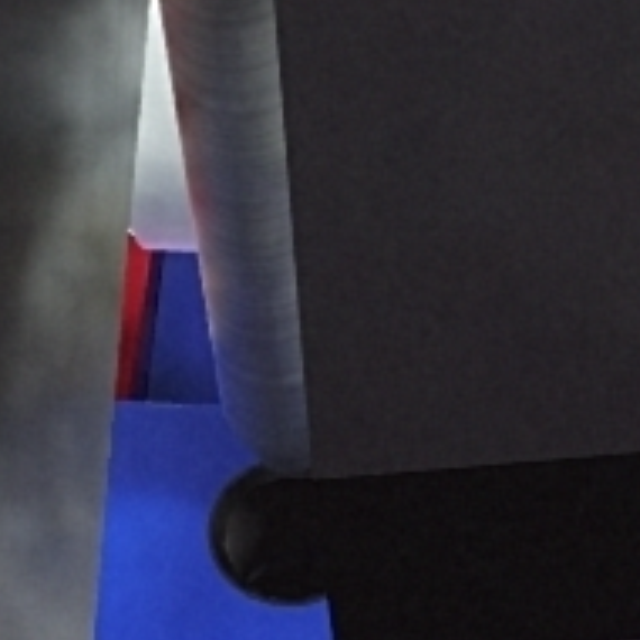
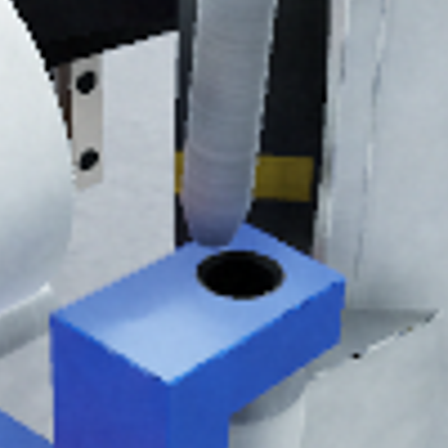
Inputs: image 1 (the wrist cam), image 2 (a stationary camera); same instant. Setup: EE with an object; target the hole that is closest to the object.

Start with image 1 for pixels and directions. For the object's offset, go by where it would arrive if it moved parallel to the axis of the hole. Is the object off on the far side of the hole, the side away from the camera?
Yes
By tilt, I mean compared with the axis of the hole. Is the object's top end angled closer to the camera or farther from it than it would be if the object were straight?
It's angled closer to the camera.
